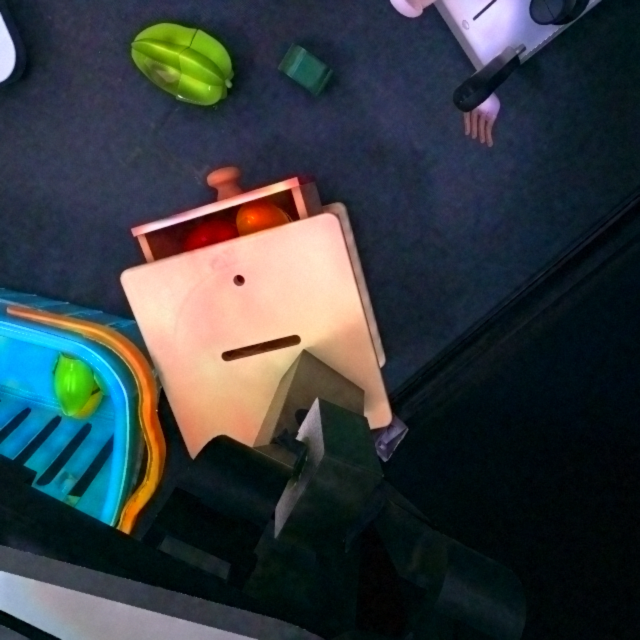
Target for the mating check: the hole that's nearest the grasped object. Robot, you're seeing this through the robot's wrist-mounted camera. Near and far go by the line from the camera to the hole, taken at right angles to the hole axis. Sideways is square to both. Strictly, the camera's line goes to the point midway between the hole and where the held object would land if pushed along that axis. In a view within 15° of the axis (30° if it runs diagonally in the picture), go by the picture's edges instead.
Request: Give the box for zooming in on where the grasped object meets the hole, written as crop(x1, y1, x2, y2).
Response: crop(200, 400, 440, 640)
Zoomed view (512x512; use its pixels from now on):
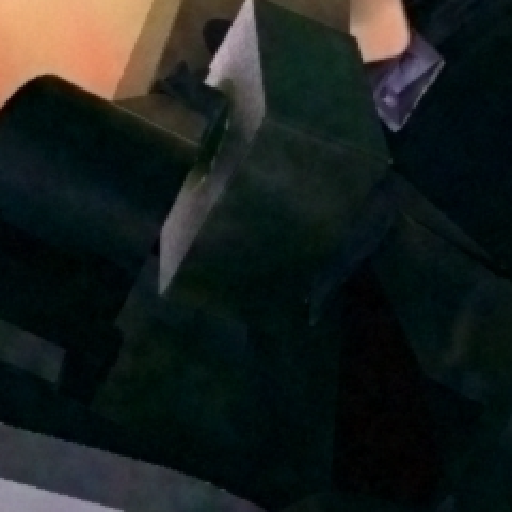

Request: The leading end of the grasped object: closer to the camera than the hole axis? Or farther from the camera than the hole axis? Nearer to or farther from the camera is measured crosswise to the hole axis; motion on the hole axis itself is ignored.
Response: closer

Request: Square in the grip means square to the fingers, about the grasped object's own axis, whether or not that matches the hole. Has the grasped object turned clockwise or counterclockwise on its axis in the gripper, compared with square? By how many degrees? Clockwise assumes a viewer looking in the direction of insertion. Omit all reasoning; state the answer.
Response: 10.3 degrees counterclockwise

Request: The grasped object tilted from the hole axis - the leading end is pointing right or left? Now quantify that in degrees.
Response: 8.7 degrees right

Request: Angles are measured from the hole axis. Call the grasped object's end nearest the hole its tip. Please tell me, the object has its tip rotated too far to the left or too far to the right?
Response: Too far to the right.

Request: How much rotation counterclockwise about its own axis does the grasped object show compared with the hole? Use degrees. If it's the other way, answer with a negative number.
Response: 9.1

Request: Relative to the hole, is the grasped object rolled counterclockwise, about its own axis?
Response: yes

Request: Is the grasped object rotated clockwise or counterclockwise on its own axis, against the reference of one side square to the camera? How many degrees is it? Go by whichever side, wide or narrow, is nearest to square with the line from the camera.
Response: 22.1 degrees counterclockwise

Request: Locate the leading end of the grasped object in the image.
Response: (216, 238)

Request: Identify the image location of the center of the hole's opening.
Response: (200, 249)

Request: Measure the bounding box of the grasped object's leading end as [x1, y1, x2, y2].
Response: [158, 149, 280, 343]

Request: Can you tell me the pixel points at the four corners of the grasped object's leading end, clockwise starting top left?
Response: (163, 149), (263, 187), (280, 343), (158, 301)

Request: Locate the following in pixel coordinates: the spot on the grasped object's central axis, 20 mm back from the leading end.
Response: (268, 149)

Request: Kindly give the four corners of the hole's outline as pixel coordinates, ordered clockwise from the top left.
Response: (166, 148), (264, 213), (242, 371), (121, 294)

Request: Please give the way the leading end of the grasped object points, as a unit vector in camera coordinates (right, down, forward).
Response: [-0.45, 0.85, 0.28]

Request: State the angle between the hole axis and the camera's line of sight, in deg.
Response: 53.7

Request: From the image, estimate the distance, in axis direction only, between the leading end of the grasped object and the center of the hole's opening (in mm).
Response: 5.5

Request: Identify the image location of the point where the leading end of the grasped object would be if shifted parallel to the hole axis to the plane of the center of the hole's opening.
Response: (199, 258)

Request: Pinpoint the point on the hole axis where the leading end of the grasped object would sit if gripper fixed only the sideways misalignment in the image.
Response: (217, 229)
